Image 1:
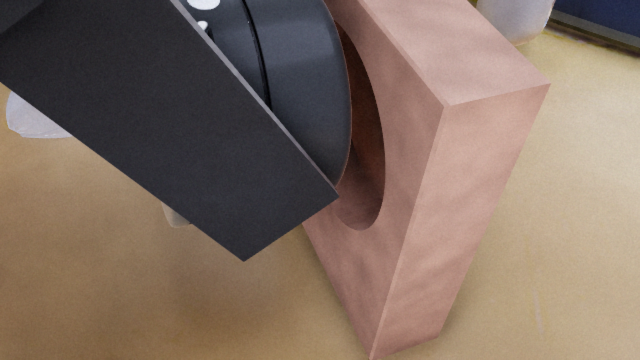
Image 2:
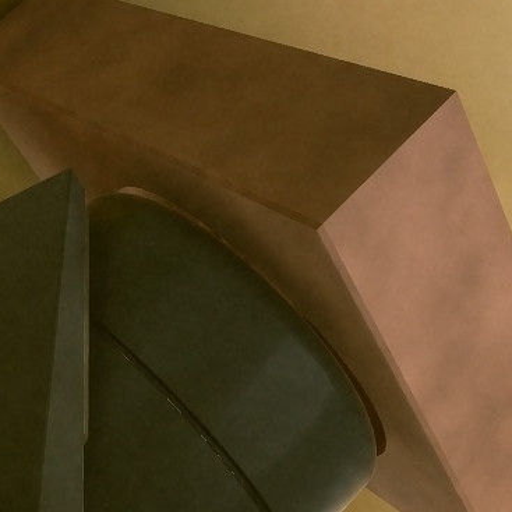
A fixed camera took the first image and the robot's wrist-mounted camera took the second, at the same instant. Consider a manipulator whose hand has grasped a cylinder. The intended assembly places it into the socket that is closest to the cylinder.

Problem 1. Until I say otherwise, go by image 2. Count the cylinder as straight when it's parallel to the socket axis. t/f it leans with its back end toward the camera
true
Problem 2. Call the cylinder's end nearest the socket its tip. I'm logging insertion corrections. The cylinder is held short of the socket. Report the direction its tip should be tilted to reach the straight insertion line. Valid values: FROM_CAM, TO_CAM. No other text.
TO_CAM
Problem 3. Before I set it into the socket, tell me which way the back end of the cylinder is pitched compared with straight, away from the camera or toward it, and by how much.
Toward the camera by 3.2°
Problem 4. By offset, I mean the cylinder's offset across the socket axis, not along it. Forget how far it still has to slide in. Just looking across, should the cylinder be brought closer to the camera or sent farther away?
farther away
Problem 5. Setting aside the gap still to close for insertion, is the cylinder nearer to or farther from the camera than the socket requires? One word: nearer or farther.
nearer
